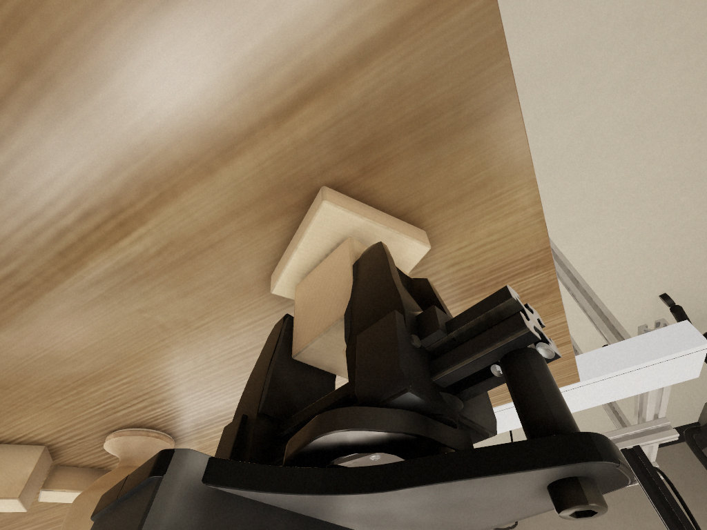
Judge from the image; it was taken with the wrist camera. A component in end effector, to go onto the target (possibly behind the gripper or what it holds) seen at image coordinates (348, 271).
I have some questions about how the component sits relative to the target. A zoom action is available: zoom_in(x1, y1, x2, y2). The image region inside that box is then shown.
zoom_in(210, 90, 500, 380)
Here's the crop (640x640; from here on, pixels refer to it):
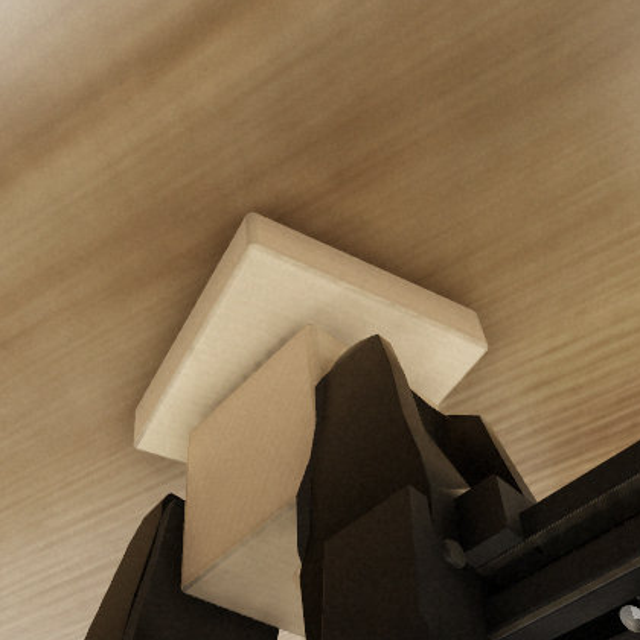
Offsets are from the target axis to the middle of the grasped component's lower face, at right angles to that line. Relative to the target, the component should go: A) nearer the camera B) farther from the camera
A
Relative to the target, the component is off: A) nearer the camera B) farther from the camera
B
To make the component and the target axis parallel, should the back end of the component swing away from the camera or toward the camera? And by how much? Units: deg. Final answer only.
0°
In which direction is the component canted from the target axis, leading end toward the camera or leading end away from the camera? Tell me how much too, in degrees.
0°
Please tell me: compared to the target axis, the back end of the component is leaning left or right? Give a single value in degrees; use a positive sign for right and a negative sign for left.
0
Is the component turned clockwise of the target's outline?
Yes.
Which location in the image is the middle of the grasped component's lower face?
[313, 420]
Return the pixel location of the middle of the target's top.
[305, 400]
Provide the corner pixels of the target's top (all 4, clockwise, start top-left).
[250, 242], [493, 347], [344, 511], [129, 449]
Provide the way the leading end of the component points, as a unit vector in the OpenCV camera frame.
[-0.09, -0.68, 0.73]
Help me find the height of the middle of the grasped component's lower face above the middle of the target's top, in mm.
3.1 mm
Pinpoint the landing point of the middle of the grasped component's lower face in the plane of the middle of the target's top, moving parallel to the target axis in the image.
[312, 407]
